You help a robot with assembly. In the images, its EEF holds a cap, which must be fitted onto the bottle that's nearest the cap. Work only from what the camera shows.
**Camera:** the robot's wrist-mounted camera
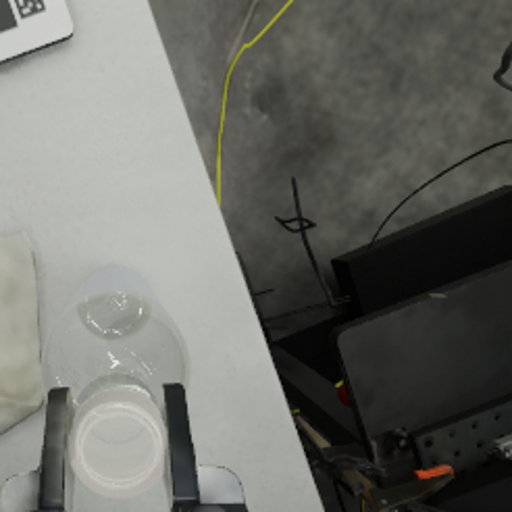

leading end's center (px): x=118, y=431
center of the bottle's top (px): x=116, y=416
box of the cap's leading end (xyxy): [72, 386, 164, 476]
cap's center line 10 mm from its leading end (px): x=118, y=441
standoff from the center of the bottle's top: 12.5 mm
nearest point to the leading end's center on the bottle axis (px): x=116, y=431
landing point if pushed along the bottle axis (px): x=117, y=416
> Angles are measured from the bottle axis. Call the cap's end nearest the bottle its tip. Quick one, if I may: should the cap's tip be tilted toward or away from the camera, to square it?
Toward
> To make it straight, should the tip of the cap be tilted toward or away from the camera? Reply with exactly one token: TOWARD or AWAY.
TOWARD
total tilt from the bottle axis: 8°
